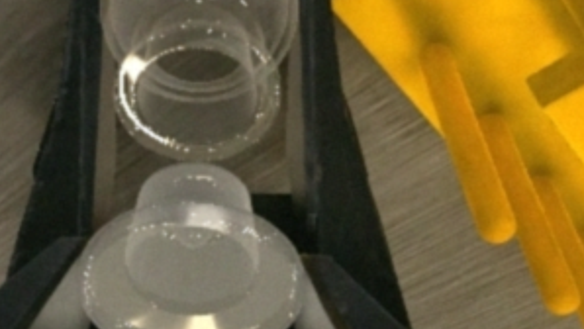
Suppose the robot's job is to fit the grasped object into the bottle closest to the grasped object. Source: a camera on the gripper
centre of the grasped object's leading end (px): (194, 204)
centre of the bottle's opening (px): (196, 100)
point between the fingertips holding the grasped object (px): (192, 236)
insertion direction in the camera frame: [0.02, -0.65, 0.76]
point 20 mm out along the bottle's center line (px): (195, 168)
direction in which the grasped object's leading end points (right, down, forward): [0.04, -0.64, 0.77]
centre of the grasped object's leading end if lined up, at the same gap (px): (195, 159)
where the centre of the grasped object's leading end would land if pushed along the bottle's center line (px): (195, 144)
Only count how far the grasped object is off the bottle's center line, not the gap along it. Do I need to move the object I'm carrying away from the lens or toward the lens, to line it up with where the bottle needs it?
I need to move it toward the lens.
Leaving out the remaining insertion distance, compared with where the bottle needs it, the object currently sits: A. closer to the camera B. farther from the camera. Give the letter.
B
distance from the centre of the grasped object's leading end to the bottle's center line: 11.3 mm
